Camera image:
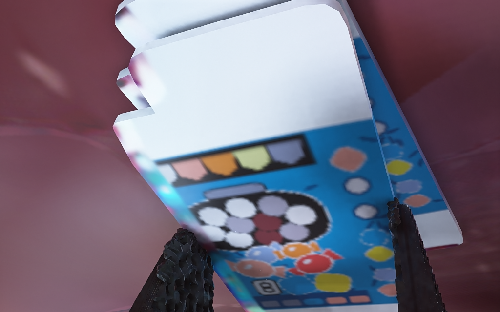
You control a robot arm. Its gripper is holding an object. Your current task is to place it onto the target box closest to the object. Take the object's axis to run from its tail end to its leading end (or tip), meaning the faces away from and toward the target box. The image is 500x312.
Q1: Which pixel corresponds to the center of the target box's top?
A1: (309, 165)
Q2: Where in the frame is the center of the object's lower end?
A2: (292, 230)
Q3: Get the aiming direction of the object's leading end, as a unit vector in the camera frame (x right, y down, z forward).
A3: [0.13, -0.72, 0.68]
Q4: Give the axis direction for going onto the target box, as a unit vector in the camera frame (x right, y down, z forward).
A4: [0.08, -0.82, 0.57]
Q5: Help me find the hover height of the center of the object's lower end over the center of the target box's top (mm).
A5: 16.8
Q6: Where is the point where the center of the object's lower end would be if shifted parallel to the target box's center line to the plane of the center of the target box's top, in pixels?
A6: (294, 180)
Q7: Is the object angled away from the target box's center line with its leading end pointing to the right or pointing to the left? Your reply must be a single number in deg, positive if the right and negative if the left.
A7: +2
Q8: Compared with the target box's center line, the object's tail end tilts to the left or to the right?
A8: Left
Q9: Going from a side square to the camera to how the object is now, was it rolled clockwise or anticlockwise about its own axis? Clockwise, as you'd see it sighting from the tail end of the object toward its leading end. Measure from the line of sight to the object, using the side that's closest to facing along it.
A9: Anticlockwise
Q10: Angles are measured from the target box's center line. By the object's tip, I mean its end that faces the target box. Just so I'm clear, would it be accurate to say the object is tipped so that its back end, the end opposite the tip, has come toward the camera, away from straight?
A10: Yes
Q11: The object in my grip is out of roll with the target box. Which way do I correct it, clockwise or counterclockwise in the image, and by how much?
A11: Counterclockwise, by 9°.
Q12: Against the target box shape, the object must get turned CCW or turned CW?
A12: CCW
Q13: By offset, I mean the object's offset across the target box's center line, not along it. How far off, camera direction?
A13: 8.3 mm too far from the camera.
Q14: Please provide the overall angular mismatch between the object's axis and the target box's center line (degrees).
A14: 9
